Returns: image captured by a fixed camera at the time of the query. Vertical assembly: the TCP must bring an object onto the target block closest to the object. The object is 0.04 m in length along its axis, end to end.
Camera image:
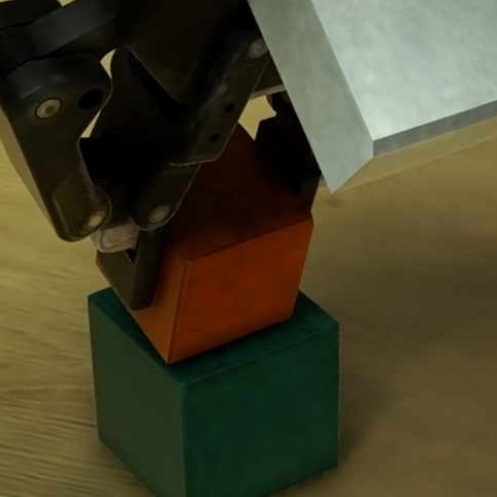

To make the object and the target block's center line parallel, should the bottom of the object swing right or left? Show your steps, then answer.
Bottom at (192, 290)
30 mm back along its center line: (207, 213)
If it were straight, that would be at (189, 193)
The difference has a component of 18.1 px right
At about 3.91 px/mm, that's 18.1 / 3.91 = 4.6 mm
Its back end leans asin(4.6 / 30) = 9° that way, so its bottom points left
So: Right
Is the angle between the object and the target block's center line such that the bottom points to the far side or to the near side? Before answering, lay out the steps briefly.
If it were straight, the object would be seen about 56° from end-on
It's seen about 42° from end-on
Its back end leans 56 - 42 = 14° to the near side, so its bottom points to the far side
So: Far side
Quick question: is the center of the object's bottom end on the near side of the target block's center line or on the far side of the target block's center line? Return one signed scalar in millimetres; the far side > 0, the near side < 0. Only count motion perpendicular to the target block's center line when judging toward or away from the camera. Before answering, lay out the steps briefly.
Bottom at (192, 290), target block at (212, 307)
Gap along the axis ≈ 7.6 mm
Pushed straight on, it lands at (193, 314)
Its miss has a component of 6.7 px to the near side
Scale that way ≈ 2.1 px/mm
Offset = 6.7 / 2.1 = 3.2 mm
So: -3.2
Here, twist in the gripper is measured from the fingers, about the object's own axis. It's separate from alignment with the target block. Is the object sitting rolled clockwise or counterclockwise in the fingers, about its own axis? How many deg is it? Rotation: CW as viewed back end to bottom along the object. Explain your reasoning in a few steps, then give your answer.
Across its bottom, its midline runs from (129, 313) to (253, 268)
Square in the fingers, that would run from (129, 312) to (254, 269)
So it's rolled about 1° counterclockwise
So: Counterclockwise, 1°
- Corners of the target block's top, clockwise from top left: (84, 293), (239, 238), (341, 320), (181, 384)
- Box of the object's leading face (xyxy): [93, 220, 292, 366]
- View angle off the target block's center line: 56°
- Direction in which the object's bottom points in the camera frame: [-0.18, 0.67, 0.72]
